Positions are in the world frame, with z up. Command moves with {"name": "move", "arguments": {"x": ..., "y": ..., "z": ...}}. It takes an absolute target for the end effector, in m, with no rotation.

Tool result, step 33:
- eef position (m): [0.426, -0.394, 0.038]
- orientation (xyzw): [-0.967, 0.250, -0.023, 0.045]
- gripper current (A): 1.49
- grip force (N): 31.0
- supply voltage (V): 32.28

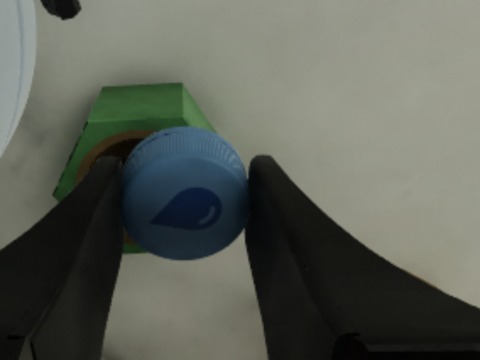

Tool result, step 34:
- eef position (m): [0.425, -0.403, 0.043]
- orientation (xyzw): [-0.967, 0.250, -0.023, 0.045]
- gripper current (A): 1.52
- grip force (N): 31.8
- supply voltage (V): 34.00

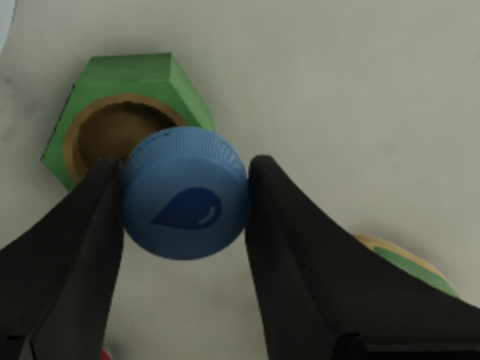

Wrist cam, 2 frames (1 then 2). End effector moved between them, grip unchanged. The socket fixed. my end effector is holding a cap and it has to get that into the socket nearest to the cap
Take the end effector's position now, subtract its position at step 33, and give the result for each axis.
[-0.001, -0.009, 0.005]
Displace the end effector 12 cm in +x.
{"name": "move", "arguments": {"x": 0.545, "y": -0.403, "z": 0.043}}
